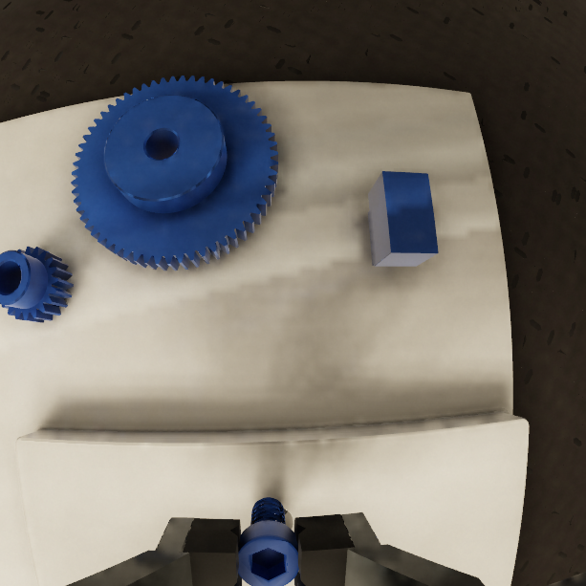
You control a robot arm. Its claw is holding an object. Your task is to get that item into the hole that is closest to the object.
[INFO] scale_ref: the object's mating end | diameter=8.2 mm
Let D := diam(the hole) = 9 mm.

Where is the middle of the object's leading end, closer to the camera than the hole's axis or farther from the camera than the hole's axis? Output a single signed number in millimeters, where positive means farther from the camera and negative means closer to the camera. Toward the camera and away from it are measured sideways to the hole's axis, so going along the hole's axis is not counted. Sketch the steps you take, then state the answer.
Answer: Leading end at [268, 511], hole at [275, 522]
Gap along the axis ≈ 1.8 mm
Pushed straight in, it lands at [267, 508]
Its miss has a component of 14.5 px closer to the camera
Scale that way ≈ 3.43 px/mm
Offset = 14.5 / 3.43 = 4.2 mm
Final answer: -4.2
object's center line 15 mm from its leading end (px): [268, 535]
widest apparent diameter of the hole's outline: 34 px
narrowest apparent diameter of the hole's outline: 30 px
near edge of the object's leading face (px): [267, 496]
